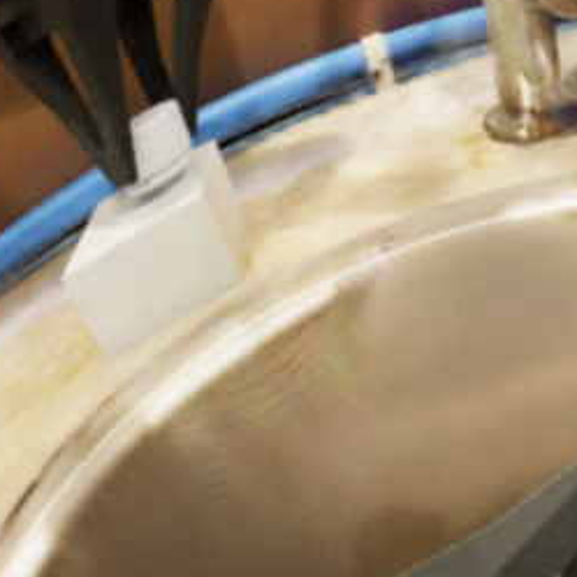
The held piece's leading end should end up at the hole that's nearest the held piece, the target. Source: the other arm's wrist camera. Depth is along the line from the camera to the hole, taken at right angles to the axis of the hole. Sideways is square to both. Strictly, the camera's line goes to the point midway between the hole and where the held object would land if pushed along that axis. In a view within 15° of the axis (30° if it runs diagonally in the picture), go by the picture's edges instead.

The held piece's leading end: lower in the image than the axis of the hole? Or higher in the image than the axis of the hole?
Higher
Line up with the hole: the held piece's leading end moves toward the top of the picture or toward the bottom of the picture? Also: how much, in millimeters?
Down, 5 mm
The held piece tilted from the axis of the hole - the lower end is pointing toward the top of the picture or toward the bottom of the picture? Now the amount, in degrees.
Up, 0.7 deg
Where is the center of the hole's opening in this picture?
(154, 186)
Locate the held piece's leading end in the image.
(161, 174)
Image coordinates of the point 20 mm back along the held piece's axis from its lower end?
(141, 123)
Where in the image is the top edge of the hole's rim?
(193, 162)
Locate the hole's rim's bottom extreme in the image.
(115, 212)
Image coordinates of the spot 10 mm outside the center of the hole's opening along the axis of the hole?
(143, 161)
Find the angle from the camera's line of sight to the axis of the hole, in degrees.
77.6 deg
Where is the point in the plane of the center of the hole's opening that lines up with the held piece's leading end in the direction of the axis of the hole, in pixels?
(163, 180)
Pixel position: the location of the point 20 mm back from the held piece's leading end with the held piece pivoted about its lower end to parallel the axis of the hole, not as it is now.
(142, 123)
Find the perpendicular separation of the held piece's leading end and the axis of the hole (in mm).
5 mm
